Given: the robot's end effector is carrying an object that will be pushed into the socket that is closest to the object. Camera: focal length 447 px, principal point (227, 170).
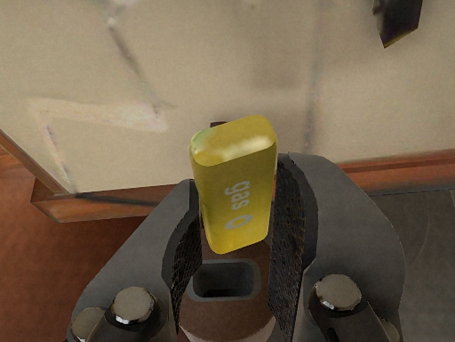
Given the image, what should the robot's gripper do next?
Roll the object 18 degrees clockwise, as seen from its back end. Shift the object 6.8 mm left and 11.1 mm towards the camera. Then push it straight in.
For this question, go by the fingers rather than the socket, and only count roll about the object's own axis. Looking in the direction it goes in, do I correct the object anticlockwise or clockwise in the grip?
clockwise
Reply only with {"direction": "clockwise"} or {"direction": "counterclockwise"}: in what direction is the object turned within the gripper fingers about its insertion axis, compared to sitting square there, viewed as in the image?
{"direction": "counterclockwise"}
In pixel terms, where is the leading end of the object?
(237, 235)
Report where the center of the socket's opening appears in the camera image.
(223, 279)
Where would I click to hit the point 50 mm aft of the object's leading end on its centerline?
(233, 162)
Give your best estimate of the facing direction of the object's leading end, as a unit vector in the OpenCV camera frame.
[0.04, 0.50, 0.87]
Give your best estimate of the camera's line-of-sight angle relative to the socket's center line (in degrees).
16 degrees
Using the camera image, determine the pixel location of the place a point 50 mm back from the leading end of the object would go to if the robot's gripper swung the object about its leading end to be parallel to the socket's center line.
(232, 162)
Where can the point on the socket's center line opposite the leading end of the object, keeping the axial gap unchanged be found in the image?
(221, 268)
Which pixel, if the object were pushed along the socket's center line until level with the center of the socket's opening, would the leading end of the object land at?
(238, 248)
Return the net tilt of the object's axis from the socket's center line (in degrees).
0 degrees
